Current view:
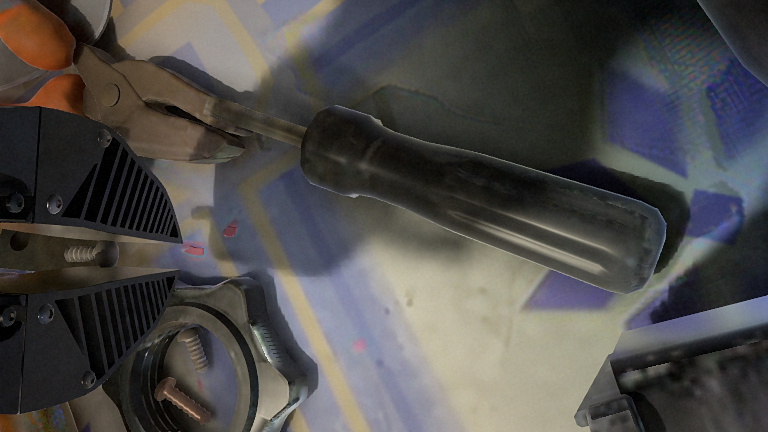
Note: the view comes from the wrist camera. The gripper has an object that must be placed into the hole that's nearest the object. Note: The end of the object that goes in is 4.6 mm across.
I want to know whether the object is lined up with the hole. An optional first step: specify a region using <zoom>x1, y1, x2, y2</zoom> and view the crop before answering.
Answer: <zoom>0, 160, 150, 310</zoom>
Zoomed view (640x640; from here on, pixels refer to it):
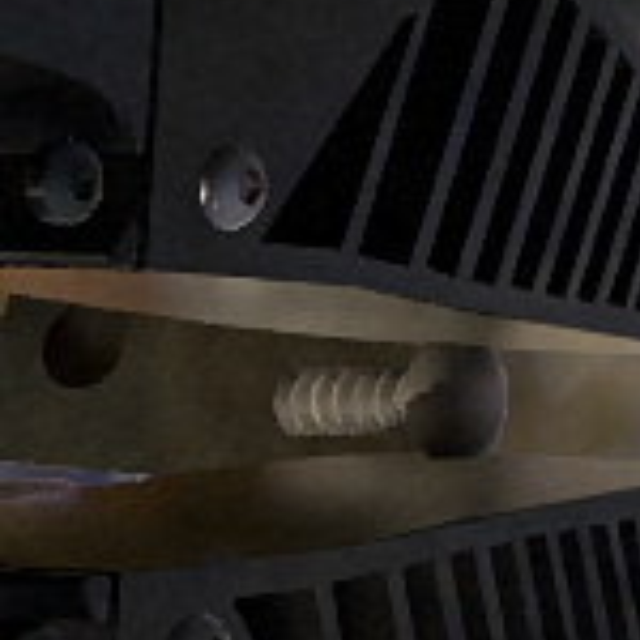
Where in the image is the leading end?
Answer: [274, 402]
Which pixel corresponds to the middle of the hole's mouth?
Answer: [84, 345]
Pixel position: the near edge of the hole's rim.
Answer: [46, 333]
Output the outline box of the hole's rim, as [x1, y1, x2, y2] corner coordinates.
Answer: [43, 300, 124, 389]
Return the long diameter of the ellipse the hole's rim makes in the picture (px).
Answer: 95
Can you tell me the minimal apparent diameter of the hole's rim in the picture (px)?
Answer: 75
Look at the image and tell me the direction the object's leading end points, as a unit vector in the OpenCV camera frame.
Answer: [-0.97, 0.03, 0.26]
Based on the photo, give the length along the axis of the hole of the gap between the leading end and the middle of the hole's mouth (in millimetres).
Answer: 19.2
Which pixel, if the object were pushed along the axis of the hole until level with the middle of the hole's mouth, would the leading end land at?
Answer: [74, 339]
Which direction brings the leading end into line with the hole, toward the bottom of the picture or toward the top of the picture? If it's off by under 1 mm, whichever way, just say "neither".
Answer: neither
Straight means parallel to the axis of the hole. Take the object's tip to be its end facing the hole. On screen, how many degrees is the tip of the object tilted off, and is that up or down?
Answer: 15°, down
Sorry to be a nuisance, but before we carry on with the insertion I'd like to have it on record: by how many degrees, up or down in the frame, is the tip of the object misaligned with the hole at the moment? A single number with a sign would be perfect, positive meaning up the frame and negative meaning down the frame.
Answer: -15°
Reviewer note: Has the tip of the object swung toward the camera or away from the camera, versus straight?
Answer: The tip has swung 4° toward the camera.
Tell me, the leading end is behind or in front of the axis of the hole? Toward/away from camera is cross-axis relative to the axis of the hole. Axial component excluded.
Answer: In front
